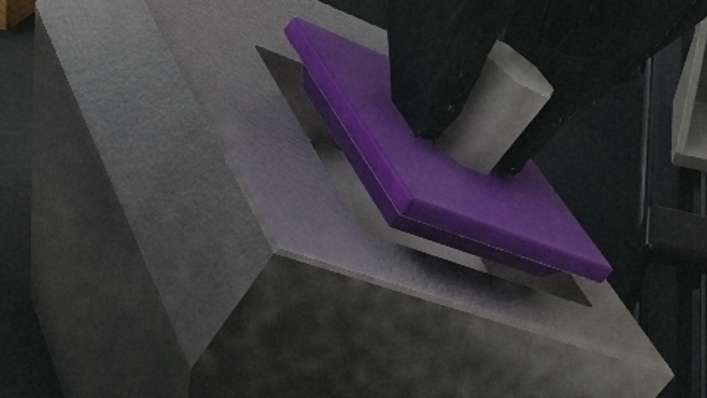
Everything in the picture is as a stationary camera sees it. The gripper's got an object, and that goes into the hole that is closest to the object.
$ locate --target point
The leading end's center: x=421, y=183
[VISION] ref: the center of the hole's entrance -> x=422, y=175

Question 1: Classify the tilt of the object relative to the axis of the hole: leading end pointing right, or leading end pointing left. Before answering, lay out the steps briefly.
Leading end at x=421, y=183
20 mm back along its center line: x=488, y=99
If it were straight, that would be at x=485, y=97
The difference has a component of 3.6 px right
At about 5.7 px/mm, that's 3.6 / 5.7 = 0.6 mm
Its rear end leans asin(0.6 / 20) = 2° that way, so its leading end points left
Final answer: left

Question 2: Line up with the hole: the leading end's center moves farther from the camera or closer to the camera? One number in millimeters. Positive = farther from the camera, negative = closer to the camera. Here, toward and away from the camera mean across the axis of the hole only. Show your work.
Leading end at x=421, y=183, hole at x=422, y=175
Gap along the axis ≈ 2.1 mm
Pushed straight in, it lands at x=415, y=192
Its miss has a component of 18.4 px closer to the camera
Scale that way ≈ 1.83 px/mm
Offset = 18.4 / 1.83 = 10.1 mm
Final answer: 10.1

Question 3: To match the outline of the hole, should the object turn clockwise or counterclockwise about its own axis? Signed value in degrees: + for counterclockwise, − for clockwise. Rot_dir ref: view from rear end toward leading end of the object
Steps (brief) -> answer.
Across its leading end, its midline runs from x=377, y=117 to x=469, y=256
Matched to the hole, that would run from x=381, y=118 to x=465, y=255
So it's rolled about 3° counterclockwise
Final answer: -3

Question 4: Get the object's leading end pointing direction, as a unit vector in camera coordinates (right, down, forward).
[-0.58, 0.73, 0.36]

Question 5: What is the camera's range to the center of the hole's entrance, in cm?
30.8 cm
